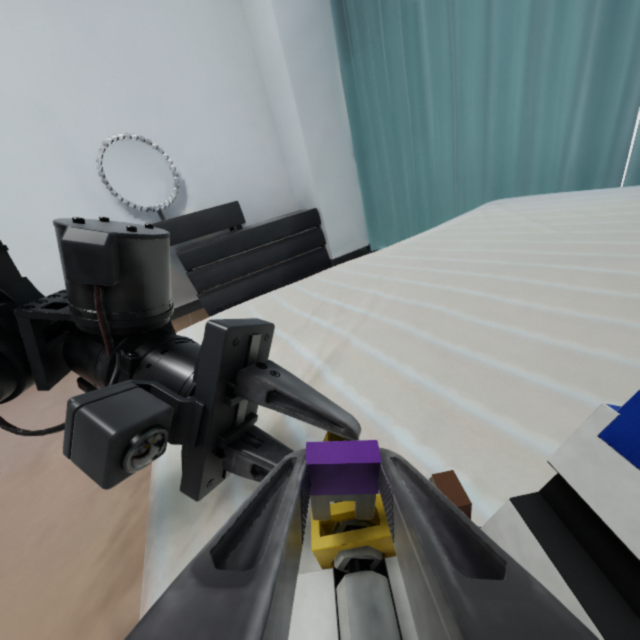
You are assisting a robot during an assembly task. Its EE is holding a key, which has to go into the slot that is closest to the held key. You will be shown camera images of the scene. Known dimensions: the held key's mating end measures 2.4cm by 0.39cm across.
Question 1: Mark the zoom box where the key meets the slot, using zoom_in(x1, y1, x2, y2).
zoom_in(260, 420, 400, 560)
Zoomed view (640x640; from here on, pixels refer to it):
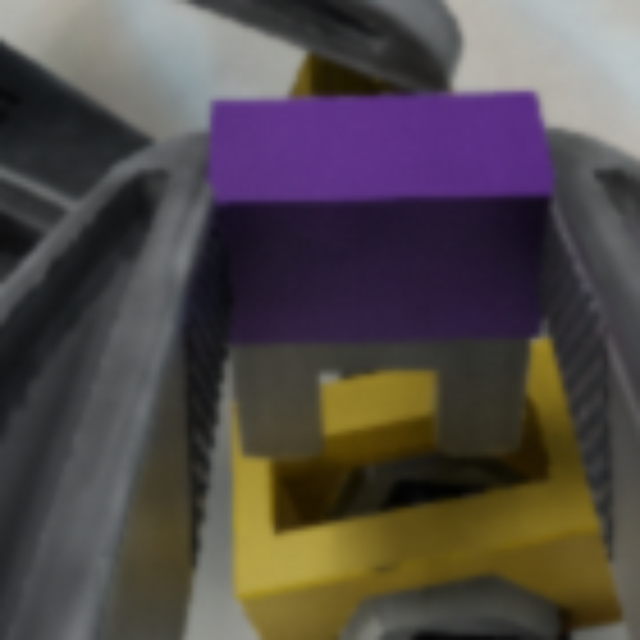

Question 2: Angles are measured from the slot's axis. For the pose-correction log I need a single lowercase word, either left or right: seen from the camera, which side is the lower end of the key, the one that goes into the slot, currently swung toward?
left

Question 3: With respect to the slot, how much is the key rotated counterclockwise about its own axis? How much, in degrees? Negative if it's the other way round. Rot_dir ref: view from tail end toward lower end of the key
-3

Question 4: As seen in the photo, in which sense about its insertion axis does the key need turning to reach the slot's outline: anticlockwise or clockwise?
anticlockwise

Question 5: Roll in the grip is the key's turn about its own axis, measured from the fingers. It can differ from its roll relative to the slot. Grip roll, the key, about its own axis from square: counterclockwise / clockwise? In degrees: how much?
Counterclockwise, 2 degrees

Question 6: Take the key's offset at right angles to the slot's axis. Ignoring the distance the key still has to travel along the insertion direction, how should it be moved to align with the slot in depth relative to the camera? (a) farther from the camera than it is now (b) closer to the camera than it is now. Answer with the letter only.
b

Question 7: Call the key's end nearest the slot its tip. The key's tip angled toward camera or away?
away

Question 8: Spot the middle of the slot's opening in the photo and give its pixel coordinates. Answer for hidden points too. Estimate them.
[405, 463]

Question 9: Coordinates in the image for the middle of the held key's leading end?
[378, 445]

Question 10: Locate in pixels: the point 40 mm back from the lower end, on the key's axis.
[377, 165]

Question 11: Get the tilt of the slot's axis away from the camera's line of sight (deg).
25 degrees

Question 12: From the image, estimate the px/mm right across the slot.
11.5

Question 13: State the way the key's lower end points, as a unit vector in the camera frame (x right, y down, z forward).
[0.04, 0.88, 0.47]

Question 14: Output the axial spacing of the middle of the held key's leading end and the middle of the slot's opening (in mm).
3.2 mm

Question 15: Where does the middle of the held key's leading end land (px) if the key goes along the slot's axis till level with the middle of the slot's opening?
[385, 463]

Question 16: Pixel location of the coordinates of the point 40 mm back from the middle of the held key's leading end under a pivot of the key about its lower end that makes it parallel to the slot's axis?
[267, 164]
